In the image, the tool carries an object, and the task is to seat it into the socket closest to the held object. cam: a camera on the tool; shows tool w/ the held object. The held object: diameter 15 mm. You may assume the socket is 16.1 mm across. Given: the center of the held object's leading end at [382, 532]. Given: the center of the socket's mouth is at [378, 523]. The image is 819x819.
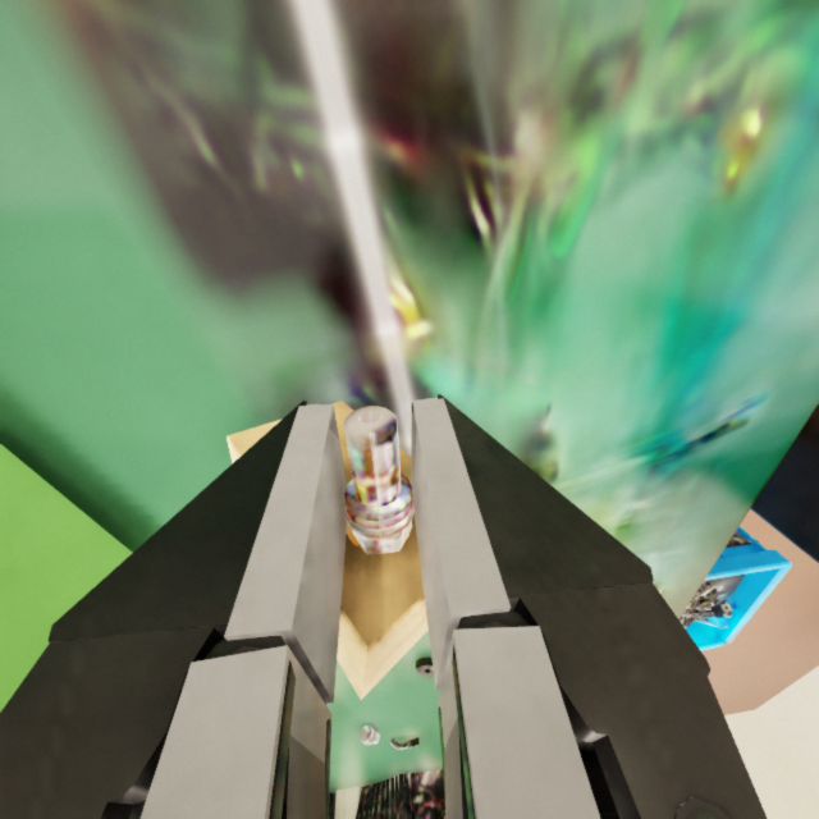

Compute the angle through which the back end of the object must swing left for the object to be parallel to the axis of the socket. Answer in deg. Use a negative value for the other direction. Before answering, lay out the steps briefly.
Leading end at [382, 532]
30 mm back along its center line: [370, 421]
If it were straight, that would be at [396, 425]
The difference has a component of 26.7 px left
At about 5.57 px/mm, that's 26.7 / 5.57 = 4.8 mm
Its back end leans asin(4.8 / 30) = 9° that way, so its leading end points right
So: -9

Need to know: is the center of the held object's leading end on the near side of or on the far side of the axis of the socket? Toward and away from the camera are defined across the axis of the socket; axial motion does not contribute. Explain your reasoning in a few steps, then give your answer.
Leading end at [382, 532], socket at [378, 523]
Gap along the axis ≈ 3.5 mm
Pushed straight in, it lands at [381, 541]
Its miss has a component of 18.0 px to the near side
Scale that way ≈ 3.58 px/mm
Offset = 18.0 / 3.58 = 5.0 mm
So: Near side

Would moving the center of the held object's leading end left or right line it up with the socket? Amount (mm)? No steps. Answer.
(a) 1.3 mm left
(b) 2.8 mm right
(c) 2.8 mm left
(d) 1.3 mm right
a
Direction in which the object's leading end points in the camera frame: [0.03, 0.86, 0.50]
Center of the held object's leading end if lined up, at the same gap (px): [379, 513]
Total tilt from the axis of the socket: 9°
